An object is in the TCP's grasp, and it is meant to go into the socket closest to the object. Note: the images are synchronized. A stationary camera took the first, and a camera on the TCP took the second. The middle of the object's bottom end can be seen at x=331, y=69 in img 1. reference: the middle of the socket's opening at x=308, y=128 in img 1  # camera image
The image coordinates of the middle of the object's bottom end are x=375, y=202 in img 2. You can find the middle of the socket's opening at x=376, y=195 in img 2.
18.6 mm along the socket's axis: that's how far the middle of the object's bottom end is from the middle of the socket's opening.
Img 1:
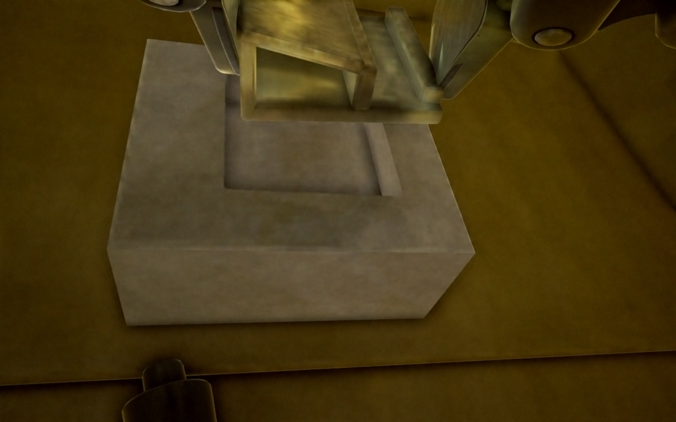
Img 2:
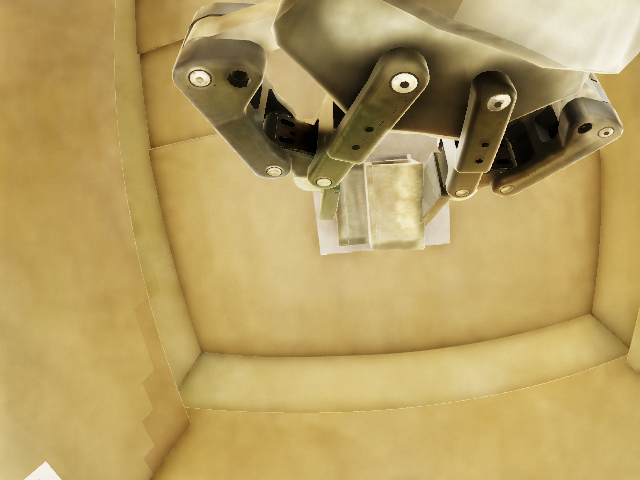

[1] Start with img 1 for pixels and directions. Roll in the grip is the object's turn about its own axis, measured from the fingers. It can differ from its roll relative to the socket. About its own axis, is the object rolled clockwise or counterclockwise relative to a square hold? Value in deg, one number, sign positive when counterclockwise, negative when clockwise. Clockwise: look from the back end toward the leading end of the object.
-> 10

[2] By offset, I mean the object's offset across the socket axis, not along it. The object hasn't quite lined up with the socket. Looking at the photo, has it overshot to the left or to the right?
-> It has overshot to the right.

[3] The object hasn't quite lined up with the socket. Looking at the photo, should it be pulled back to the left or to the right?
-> It should be pulled back to the left.

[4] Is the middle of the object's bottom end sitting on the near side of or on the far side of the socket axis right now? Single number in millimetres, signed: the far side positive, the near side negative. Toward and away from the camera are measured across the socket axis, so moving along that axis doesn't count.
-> 1

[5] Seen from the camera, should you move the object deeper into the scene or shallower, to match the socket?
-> Shallower

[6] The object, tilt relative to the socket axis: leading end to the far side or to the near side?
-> Near side

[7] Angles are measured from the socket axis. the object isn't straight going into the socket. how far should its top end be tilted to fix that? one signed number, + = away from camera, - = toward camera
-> -3°

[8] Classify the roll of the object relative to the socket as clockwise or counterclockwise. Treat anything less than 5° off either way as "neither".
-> neither

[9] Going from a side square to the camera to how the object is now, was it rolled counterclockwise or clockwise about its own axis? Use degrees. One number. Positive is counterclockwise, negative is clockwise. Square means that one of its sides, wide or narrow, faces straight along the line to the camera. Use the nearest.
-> 11

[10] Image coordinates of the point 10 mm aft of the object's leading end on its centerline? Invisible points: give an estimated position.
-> x=336, y=28

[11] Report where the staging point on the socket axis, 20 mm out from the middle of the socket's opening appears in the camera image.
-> x=323, y=64

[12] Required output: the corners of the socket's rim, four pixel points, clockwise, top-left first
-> x=225, y=69, x=371, y=84, x=403, y=196, x=223, y=188

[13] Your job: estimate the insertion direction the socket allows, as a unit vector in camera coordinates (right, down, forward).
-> [-0.22, 0.62, 0.75]

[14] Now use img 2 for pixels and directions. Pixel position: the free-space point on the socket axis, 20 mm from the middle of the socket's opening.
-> x=379, y=201

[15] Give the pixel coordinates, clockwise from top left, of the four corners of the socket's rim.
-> x=334, y=160, x=410, y=153, x=415, y=229, x=342, y=235

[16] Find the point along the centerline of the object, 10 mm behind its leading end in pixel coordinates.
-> x=378, y=207

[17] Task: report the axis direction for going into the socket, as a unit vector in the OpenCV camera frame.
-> [0.09, -0.29, 0.95]

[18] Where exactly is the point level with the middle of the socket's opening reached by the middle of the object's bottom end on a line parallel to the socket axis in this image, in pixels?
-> x=372, y=196

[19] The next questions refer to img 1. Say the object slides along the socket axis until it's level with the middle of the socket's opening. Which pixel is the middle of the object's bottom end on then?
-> x=316, y=127
